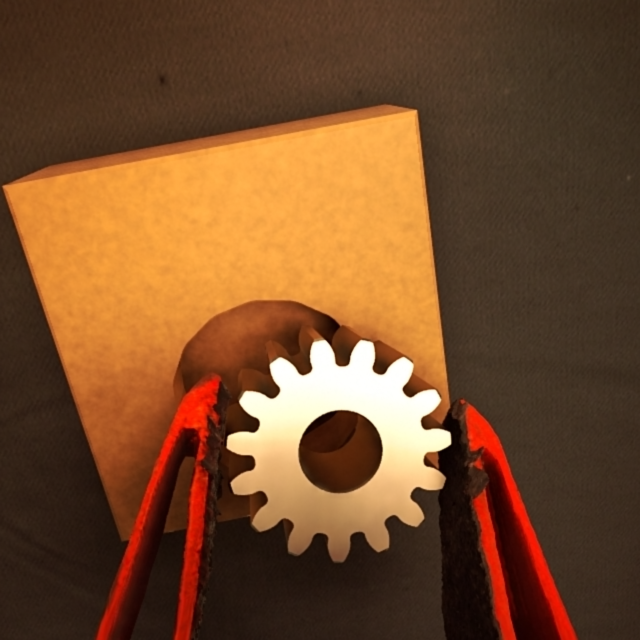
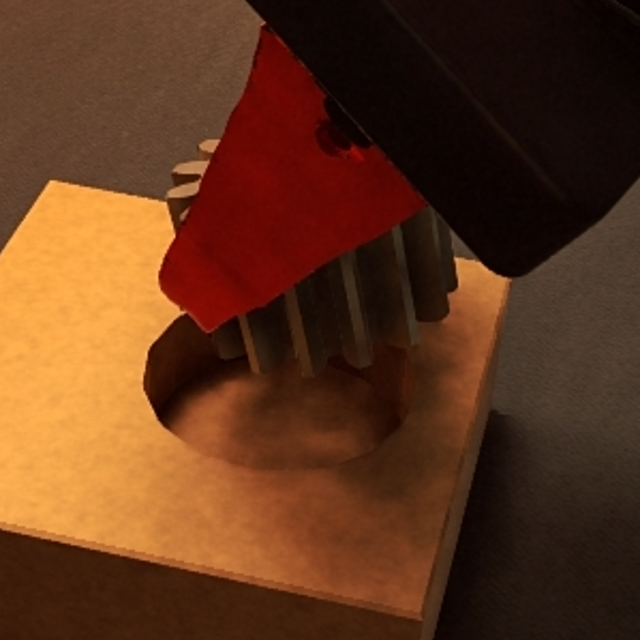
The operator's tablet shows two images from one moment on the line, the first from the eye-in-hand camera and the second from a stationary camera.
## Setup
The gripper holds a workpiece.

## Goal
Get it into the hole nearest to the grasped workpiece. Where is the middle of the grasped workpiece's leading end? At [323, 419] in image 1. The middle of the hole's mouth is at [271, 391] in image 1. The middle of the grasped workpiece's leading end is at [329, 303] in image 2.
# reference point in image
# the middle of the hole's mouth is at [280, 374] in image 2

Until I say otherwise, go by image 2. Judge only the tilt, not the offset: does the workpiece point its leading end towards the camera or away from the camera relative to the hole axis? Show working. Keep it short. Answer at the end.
If it were straight, the workpiece would be seen about 51° from end-on
It's seen about 59° from end-on
Its tail end leans 59 - 51 = 8° away from the camera, so its leading end points towards the camera
Answer: Towards
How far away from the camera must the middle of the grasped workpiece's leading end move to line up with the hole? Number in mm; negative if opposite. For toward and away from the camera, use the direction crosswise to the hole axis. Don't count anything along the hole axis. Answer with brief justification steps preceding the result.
Image 2: leading end at [329, 303], hole at [280, 374]
Image 1: leading end at [323, 419], hole at [271, 391]
Let g be the gap along the axis, d the offset away from image 2's camera, and s the offset to the right in image 2
s ≈ 7.4 mm
In image 2 it looks 11.9 mm out along the axis: 0.75 g + 0.66 d - 0.01 s = 11.9
In image 1 it looks 11.0 mm across the axis (right is positive): 0.94 d + 0.35 s = 11.0
Solving: g = 8.1 mm, d = 8.9 mm
Answer: -8.9
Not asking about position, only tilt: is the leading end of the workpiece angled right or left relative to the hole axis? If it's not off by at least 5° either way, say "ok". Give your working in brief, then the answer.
Leading end at [329, 303]
10 mm back along its center line: [318, 250]
If it were straight, that would be at [332, 253]
The difference has a component of 14.1 px left
At about 6.29 px/mm, that's 14.1 / 6.29 = 2.2 mm
Its tail end leans asin(2.2 / 10) = 13° that way, so its leading end points right
Answer: Right
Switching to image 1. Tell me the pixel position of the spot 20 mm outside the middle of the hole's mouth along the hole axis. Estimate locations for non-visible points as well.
[274, 434]
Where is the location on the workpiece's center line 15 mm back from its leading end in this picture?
[333, 436]
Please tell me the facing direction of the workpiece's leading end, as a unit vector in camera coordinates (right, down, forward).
[-0.12, -0.09, 0.99]
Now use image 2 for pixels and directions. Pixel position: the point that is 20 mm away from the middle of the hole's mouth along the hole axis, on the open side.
[283, 276]
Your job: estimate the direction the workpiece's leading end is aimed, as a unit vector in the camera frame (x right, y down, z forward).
[0.16, 0.78, 0.60]
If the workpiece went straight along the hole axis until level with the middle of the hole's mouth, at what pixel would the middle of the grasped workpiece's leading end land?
[326, 341]
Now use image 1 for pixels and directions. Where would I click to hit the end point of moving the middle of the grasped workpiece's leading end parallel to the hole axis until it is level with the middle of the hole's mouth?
[320, 402]
